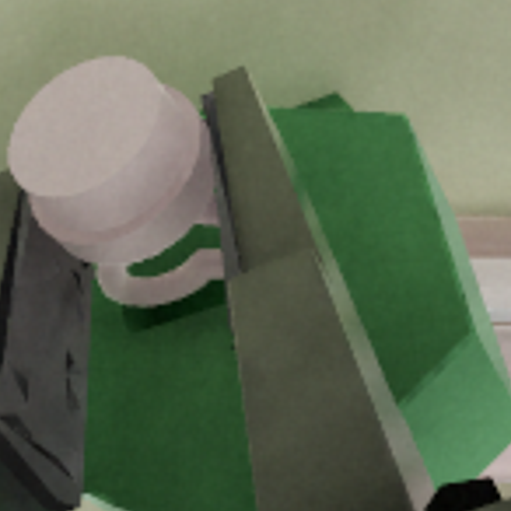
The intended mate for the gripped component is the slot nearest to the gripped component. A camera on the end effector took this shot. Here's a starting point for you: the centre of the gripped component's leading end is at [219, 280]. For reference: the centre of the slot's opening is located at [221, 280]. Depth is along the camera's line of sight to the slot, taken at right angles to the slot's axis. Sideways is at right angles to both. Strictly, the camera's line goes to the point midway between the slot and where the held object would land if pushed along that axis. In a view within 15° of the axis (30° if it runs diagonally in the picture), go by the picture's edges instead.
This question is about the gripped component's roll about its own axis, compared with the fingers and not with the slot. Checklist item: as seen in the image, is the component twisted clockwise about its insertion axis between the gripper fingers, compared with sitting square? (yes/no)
Yes
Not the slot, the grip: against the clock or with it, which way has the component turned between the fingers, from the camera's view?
with
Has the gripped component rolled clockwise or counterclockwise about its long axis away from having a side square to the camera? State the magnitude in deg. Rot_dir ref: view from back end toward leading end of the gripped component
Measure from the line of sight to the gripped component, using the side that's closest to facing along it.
clockwise, 30 degrees
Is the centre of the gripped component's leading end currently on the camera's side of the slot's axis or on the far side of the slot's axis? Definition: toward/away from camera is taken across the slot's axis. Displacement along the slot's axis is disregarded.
camera's side
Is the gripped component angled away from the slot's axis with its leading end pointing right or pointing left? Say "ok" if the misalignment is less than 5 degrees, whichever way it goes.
ok
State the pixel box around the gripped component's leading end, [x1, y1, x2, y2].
[143, 250, 298, 310]
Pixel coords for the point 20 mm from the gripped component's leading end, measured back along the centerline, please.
[159, 211]
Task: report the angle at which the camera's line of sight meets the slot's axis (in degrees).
40 degrees
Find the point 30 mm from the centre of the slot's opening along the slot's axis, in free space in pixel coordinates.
[115, 163]
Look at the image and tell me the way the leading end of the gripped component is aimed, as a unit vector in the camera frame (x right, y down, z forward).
[0.37, 0.59, 0.71]
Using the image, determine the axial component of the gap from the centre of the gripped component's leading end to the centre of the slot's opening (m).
0.0026 m
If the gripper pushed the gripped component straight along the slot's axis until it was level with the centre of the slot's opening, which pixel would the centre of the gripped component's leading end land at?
[227, 289]
